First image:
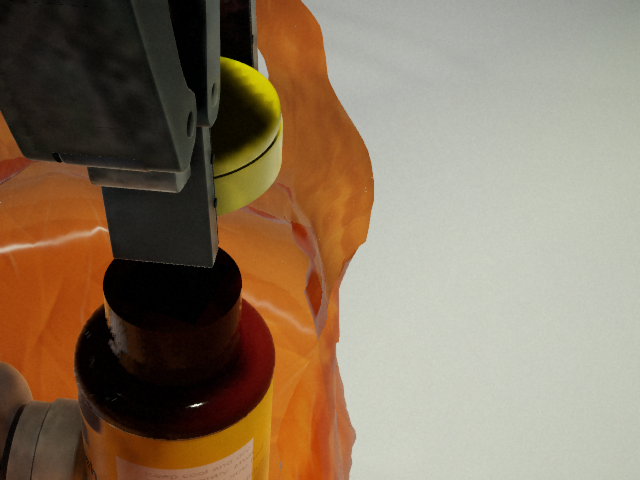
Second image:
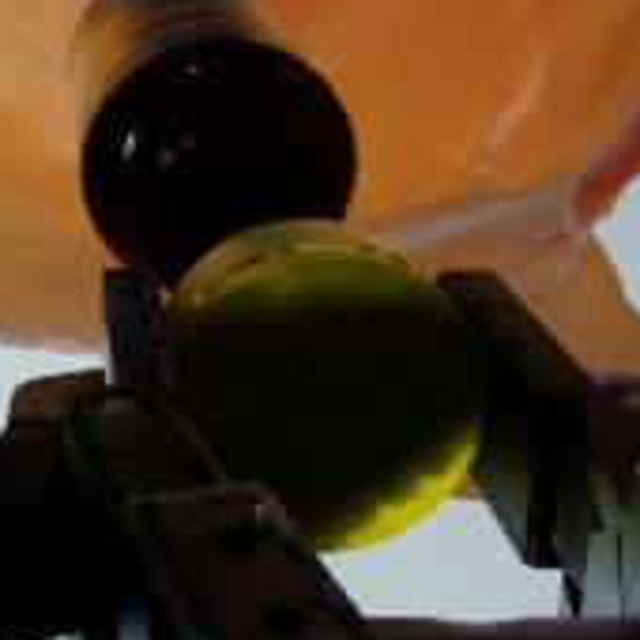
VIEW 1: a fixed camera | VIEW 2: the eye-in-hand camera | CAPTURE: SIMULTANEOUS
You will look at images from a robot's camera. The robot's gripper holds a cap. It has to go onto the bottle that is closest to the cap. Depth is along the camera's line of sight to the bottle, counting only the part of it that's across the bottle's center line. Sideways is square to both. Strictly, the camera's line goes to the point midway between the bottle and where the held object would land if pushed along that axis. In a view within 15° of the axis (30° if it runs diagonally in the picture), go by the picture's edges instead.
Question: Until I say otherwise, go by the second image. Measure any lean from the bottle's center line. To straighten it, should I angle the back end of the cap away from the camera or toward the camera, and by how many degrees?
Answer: Away from the camera, 3.5 degrees
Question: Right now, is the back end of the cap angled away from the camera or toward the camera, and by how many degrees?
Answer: Toward the camera, 3.5 degrees
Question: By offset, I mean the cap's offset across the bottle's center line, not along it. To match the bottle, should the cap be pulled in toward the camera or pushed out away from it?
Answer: Pulled in
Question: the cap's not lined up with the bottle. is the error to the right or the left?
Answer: to the right
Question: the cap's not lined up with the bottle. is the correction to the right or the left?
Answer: to the left
